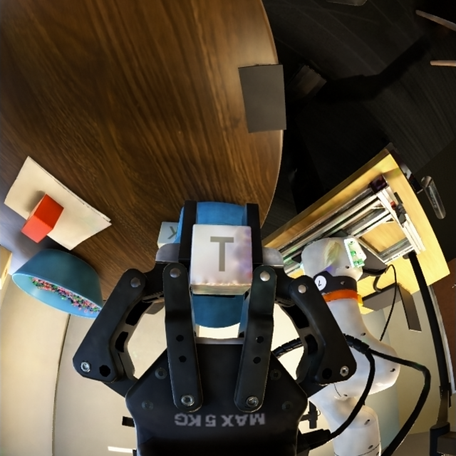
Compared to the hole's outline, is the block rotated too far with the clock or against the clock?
against
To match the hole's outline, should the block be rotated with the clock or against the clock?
with
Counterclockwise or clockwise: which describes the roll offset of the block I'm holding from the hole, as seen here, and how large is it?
Counterclockwise, 3°.
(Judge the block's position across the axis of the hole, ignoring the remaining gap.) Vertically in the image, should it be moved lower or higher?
Lower
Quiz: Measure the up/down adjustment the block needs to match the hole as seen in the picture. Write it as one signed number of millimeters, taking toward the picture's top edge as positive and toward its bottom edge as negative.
-2 mm
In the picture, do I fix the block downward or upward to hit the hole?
Fix it downward in the picture.
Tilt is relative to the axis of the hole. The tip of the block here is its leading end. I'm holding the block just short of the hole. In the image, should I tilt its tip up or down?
Up
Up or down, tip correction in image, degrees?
Up 10°
